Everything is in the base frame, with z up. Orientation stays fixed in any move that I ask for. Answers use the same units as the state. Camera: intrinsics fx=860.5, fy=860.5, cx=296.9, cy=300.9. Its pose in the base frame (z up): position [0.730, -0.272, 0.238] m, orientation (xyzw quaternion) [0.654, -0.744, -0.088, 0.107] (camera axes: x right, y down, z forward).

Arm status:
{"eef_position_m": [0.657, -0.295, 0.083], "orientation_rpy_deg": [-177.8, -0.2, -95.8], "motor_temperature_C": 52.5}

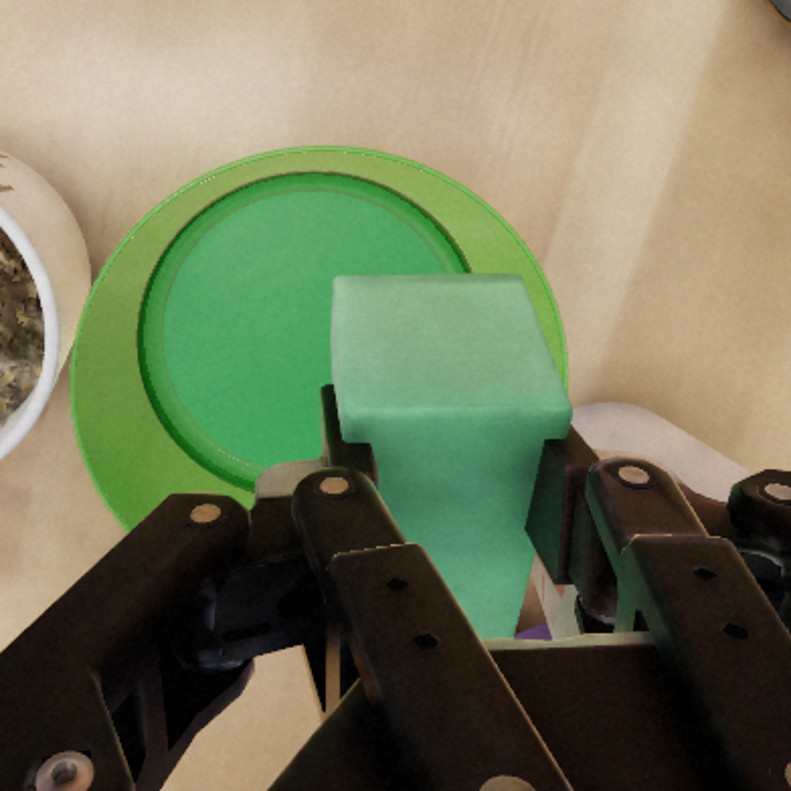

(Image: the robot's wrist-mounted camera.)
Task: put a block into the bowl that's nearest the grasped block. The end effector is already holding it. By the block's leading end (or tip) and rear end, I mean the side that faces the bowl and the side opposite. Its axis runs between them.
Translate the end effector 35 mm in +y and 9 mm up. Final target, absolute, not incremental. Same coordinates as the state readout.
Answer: [0.657, -0.260, 0.092]
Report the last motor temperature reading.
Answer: 52.5 C
